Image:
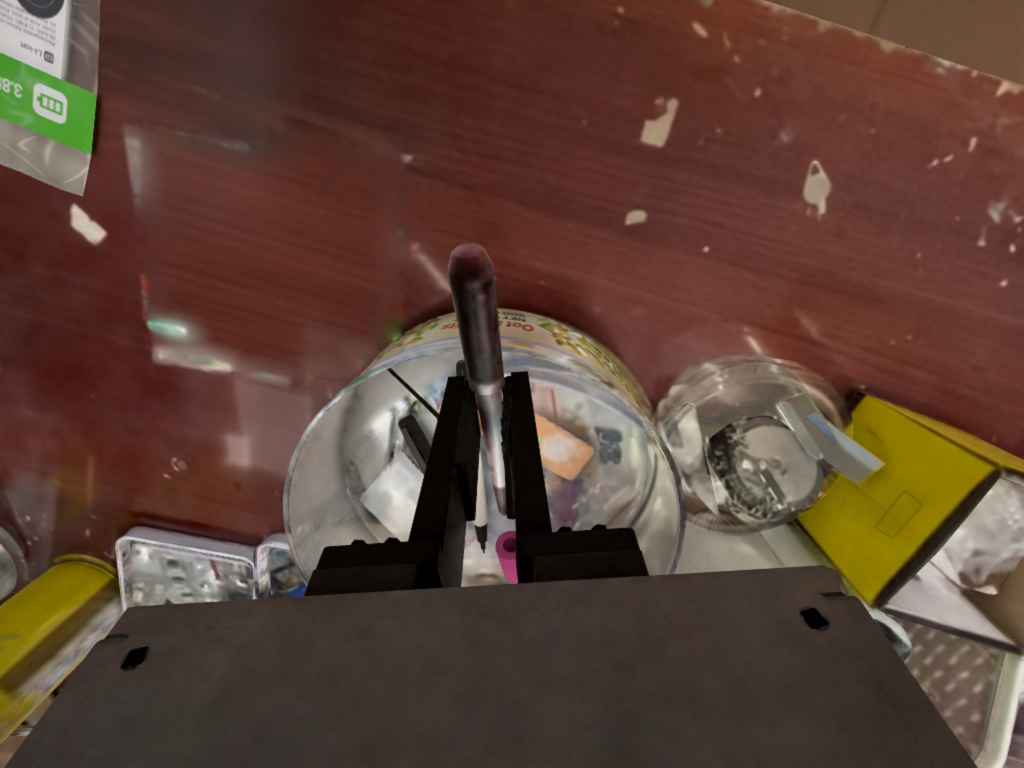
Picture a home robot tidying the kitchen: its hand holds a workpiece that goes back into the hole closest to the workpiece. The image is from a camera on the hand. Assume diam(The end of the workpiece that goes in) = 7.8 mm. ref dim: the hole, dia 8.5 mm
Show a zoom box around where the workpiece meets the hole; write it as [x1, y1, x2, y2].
[460, 460, 560, 560]
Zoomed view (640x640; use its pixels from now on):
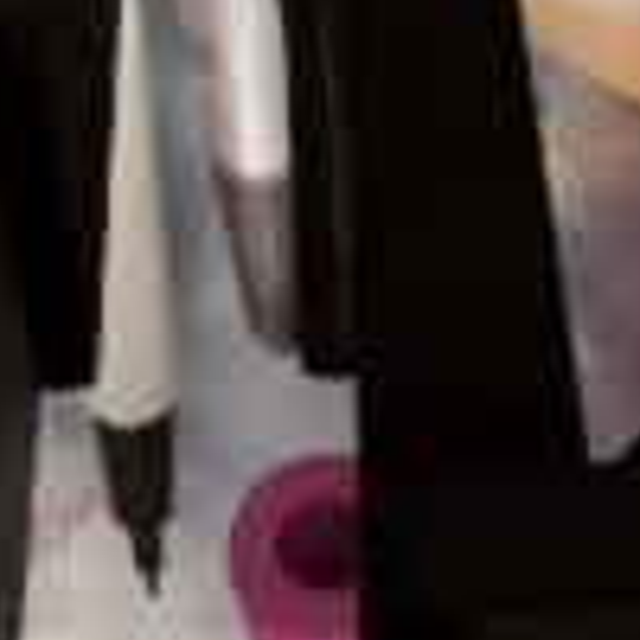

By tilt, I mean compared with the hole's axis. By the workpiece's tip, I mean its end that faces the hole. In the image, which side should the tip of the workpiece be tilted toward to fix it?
Right

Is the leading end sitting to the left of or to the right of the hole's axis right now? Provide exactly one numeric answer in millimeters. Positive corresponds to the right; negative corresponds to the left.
2.2

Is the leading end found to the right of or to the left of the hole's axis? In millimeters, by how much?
2.2 mm right

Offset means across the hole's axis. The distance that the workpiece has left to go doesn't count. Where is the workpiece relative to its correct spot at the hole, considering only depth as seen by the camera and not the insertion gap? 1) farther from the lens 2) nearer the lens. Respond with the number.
1

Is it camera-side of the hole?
No.
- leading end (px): x=293, y=321
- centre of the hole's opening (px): x=323, y=543
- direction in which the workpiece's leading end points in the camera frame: [0.07, 0.71, 0.70]
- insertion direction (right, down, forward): [0.12, 0.70, 0.70]
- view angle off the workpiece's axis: 31°
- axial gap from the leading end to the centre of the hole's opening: 34.4 mm
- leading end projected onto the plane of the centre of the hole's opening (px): x=343, y=521
